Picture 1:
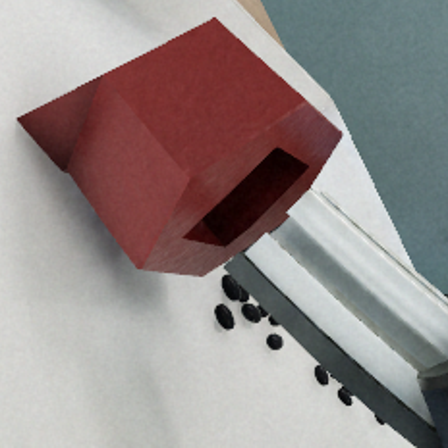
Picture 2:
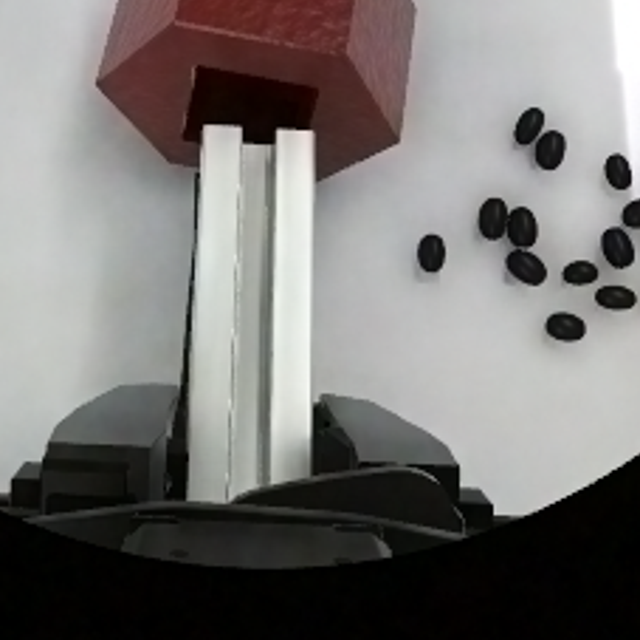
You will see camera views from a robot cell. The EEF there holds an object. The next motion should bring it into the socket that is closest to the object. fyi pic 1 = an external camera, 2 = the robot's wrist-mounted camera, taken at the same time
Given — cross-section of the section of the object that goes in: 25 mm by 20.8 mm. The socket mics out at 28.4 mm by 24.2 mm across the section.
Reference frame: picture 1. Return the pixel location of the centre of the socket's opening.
[250, 201]

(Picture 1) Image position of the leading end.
[276, 227]

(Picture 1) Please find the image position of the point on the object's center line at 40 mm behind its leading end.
[408, 348]

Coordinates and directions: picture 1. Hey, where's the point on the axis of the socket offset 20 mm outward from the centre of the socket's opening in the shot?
[310, 262]

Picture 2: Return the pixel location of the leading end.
[251, 156]

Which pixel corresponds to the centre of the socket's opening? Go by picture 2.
[246, 116]

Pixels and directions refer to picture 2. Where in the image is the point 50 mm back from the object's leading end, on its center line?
[242, 423]

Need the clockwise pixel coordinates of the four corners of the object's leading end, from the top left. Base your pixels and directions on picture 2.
[197, 120], [315, 126], [299, 188], [194, 182]

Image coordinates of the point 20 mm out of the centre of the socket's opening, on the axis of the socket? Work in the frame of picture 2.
[228, 209]

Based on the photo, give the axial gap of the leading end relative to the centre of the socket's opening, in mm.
8 mm

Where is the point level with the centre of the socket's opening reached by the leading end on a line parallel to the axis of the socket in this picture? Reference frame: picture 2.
[258, 118]

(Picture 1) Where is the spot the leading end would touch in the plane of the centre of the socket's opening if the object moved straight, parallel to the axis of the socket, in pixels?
[253, 203]

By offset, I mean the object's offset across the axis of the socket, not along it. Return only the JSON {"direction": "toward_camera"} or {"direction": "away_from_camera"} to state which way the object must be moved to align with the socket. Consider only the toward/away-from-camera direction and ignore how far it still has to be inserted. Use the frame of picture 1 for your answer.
{"direction": "toward_camera"}

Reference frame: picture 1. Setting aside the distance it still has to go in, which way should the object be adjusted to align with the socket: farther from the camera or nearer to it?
Nearer

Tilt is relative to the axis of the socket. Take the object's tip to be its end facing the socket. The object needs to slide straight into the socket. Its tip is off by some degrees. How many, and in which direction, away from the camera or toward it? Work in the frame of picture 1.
8 degrees, toward the camera.

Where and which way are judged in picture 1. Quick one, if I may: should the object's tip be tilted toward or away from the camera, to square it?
Away

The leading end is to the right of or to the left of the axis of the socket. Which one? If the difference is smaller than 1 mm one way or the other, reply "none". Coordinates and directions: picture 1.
none

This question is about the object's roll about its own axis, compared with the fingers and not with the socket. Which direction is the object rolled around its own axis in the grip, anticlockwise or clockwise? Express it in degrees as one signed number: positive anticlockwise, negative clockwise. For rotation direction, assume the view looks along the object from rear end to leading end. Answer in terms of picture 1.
-2

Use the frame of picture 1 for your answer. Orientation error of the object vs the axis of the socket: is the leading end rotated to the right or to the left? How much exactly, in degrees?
Left, 1°

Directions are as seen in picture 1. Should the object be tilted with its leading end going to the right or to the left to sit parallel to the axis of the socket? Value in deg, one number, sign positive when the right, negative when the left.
1
